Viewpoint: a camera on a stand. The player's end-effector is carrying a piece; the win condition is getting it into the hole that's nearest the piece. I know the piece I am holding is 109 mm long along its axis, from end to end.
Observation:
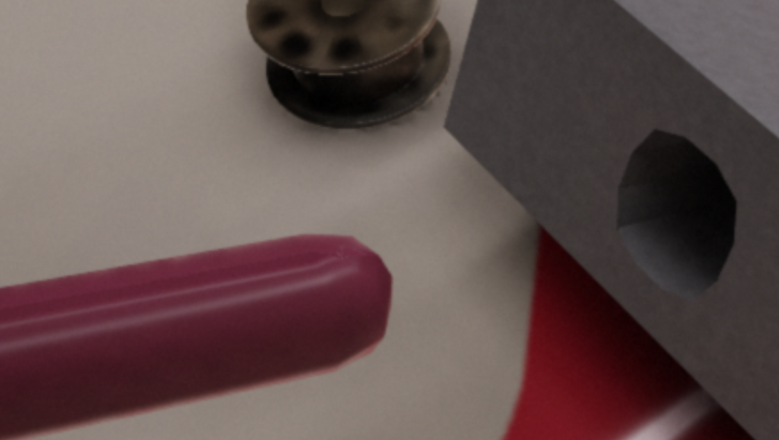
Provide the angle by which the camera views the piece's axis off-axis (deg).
77°

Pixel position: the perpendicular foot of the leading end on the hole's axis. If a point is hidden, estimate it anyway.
(388, 284)

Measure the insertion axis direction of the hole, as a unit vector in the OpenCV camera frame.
[0.71, -0.23, 0.67]

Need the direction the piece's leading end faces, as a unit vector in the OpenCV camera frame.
[0.90, -0.21, 0.39]

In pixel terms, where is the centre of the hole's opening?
(673, 215)

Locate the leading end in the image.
(391, 288)

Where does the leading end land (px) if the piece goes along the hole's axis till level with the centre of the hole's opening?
(676, 218)

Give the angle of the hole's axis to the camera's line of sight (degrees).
46°

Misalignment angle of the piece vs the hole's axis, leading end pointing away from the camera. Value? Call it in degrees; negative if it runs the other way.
-19

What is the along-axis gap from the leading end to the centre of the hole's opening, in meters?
0.0332 m
